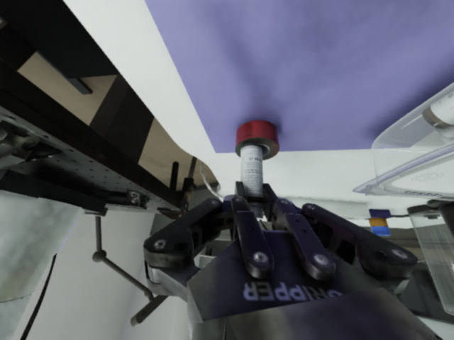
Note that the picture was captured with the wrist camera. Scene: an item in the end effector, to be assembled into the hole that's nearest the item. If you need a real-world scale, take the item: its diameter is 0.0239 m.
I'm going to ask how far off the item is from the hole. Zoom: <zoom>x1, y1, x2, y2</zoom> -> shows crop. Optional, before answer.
<zoom>190, 100, 300, 210</zoom>
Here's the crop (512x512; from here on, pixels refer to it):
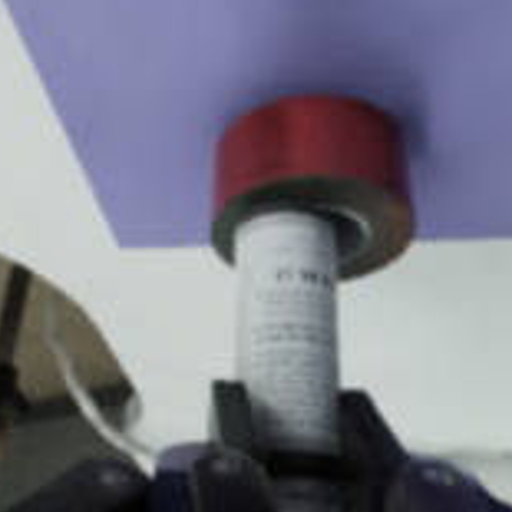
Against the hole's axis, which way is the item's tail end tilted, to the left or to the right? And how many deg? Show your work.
Leading end at (284, 224)
50 mm back along its center line: (286, 421)
If it were straight, that would be at (281, 417)
The difference has a component of 4.7 px to the right
At about 4.6 px/mm, that's 4.7 / 4.6 = 1.0 mm
Its tail end leans asin(1.0 / 50) = 1° that way, so its leading end points to the left
Final answer: 1° right
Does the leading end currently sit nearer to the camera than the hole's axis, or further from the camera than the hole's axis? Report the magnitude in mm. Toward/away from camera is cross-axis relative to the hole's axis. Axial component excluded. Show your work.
Leading end at (284, 224), hole at (311, 238)
Gap along the axis ≈ 1.8 mm
Pushed straight in, it lands at (284, 218)
Its miss has a component of 20.7 px nearer to the camera
Scale that way ≈ 2.17 px/mm
Offset = 20.7 / 2.17 = 9.5 mm
Final answer: 9.5 mm nearer
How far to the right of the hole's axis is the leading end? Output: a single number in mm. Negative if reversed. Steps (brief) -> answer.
Leading end at (284, 224), hole at (311, 238)
Gap along the axis ≈ 1.8 mm
Pushed straight in, it lands at (284, 218)
Its miss has a component of 26.5 px to the left
Scale that way ≈ 4.02 px/mm
Offset = 26.5 / 4.02 = 6.6 mm
Final answer: -6.6
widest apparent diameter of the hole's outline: 106 px
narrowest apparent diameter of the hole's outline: 56 px
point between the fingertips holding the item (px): (284, 427)
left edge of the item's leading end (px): (236, 225)
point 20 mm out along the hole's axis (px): (311, 307)
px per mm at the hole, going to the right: 4.0
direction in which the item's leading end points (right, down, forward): [0.05, -0.93, 0.37]
